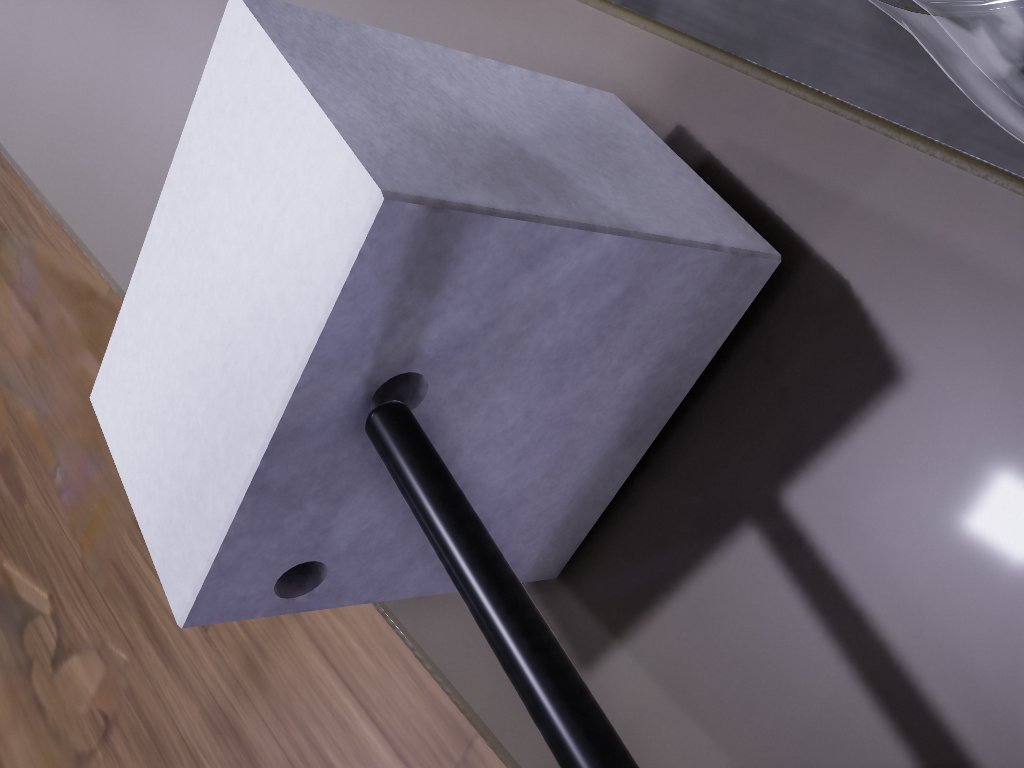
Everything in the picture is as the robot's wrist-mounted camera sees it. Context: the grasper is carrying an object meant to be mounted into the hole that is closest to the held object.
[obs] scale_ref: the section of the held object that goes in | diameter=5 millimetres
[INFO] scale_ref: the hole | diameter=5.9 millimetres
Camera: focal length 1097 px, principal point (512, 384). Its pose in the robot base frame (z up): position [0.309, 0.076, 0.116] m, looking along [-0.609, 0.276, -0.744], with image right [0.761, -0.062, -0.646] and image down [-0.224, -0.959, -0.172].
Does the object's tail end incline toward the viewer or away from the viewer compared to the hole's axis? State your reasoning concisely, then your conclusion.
If it were straight, the object would be seen about 53° from end-on
It's seen about 60° from end-on
Its tail end leans 60 - 53 = 7° away from the viewer, so its leading end points toward the viewer
Final answer: Away
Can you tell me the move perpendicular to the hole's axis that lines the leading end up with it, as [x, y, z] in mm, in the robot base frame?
[1.2, 0.8, -1.7]
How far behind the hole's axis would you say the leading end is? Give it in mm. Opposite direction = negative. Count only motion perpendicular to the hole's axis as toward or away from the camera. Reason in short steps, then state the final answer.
Leading end at (382, 412), hole at (399, 396)
Gap along the axis ≈ 1.2 mm
Pushed straight in, it lands at (377, 404)
Its miss has a component of 4.5 px toward the viewer
Scale that way ≈ 6.6 px/mm
Offset = 4.5 / 6.6 = 0.7 mm
Final answer: -0.7
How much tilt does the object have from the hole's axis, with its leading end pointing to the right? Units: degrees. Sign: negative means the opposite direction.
0
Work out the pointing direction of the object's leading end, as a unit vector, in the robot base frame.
[-0.51, 0.86, 0.10]
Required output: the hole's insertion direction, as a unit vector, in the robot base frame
[-0.56, 0.83, 0.00]
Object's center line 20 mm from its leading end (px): (490, 589)
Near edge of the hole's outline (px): (389, 378)
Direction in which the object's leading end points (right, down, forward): [-0.51, -0.72, 0.47]
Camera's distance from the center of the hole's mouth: 10.3 cm
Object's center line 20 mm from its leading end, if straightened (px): (484, 580)
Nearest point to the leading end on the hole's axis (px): (405, 404)
